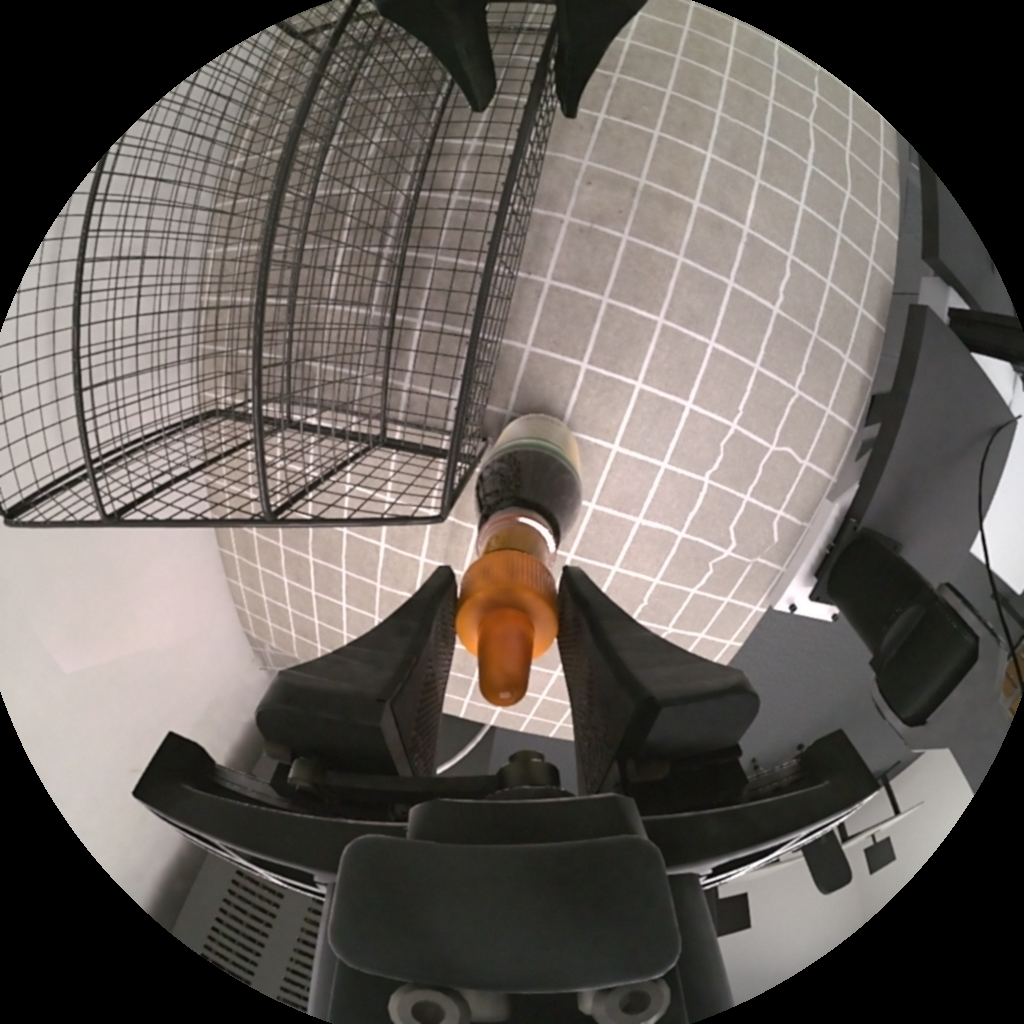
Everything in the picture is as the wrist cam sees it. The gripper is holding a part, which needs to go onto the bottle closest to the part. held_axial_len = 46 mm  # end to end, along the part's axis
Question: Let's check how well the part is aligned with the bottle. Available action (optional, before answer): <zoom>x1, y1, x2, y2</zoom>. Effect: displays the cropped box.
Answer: <zoom>390, 500, 630, 740</zoom>
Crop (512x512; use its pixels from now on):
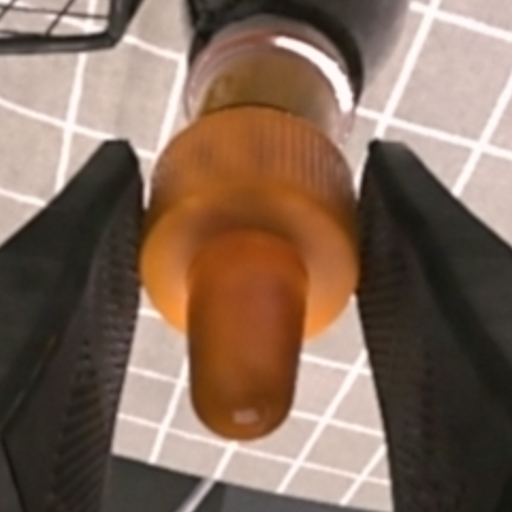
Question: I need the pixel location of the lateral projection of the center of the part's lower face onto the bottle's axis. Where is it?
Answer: x=248, y=199
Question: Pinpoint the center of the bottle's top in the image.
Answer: x=255, y=167
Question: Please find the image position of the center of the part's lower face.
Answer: x=252, y=198
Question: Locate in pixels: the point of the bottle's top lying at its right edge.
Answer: x=331, y=183
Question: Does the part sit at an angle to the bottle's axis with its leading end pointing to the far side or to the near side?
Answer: far side
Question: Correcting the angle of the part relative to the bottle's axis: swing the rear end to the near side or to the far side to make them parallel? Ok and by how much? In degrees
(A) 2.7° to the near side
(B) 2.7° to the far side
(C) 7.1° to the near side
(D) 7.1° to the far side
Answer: D
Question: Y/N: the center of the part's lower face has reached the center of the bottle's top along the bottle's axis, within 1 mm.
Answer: no
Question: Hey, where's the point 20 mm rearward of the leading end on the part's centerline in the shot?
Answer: x=247, y=279
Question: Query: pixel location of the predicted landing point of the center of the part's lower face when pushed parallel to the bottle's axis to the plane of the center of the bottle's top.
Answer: x=258, y=167
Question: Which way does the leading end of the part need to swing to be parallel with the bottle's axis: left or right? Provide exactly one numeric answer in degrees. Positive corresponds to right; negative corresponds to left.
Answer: +4.5
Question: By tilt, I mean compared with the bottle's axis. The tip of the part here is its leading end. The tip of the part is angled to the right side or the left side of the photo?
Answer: It is angled to the left side.
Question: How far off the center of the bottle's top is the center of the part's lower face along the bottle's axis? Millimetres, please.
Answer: 8 mm
